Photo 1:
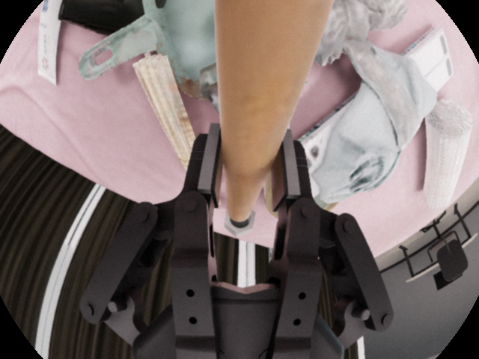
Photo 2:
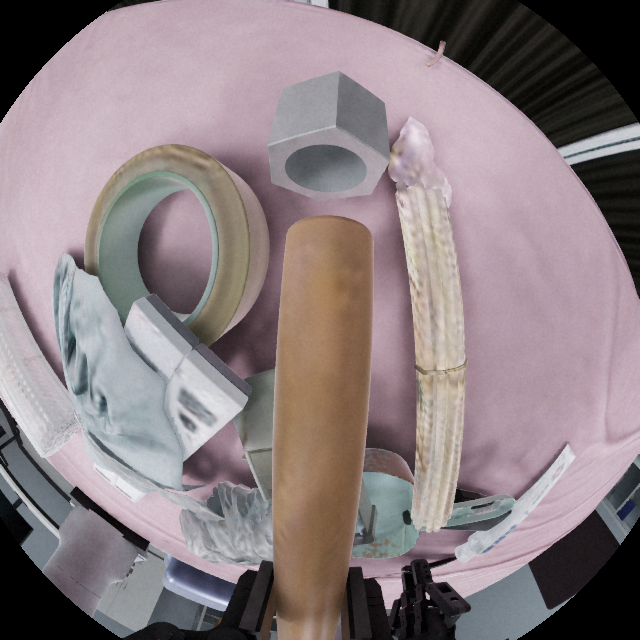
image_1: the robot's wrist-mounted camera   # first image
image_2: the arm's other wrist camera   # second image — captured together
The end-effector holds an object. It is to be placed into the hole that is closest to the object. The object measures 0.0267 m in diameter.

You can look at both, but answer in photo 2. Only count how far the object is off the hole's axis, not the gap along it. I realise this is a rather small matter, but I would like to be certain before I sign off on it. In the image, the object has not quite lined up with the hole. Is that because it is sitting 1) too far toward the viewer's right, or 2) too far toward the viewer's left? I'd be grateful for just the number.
1

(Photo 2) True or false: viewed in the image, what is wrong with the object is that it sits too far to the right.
True

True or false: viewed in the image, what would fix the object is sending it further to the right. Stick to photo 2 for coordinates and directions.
False

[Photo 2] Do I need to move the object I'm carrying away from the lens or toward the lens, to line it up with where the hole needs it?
I need to move it toward the lens.

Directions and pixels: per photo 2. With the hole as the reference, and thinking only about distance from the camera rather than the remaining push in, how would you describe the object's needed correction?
Closer to the camera

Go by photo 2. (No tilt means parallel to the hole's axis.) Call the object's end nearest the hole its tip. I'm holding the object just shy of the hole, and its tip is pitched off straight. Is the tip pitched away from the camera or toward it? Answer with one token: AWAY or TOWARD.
AWAY
